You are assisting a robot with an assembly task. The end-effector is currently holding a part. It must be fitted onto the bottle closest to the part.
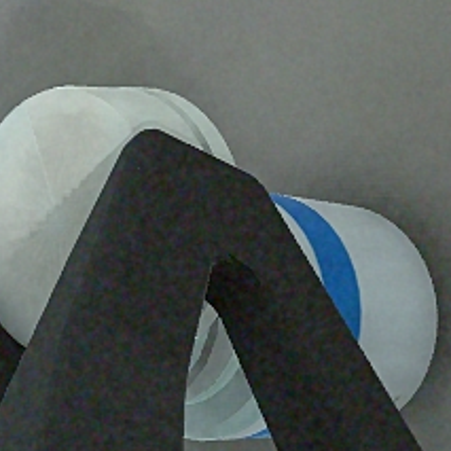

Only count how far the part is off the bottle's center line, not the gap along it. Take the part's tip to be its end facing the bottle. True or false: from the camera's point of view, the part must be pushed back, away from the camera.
True
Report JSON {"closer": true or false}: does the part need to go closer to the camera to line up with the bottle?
{"closer": false}
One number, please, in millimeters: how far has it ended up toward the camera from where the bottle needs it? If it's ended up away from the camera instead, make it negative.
+6.6 mm
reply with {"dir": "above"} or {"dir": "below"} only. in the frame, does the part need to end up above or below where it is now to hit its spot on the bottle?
{"dir": "below"}
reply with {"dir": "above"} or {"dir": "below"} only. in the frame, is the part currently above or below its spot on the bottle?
{"dir": "above"}
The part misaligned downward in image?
No
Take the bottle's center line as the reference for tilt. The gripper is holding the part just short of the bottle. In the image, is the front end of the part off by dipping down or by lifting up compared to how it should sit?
up
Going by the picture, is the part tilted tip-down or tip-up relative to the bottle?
tip-up
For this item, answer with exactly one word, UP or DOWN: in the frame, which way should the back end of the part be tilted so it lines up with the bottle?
UP
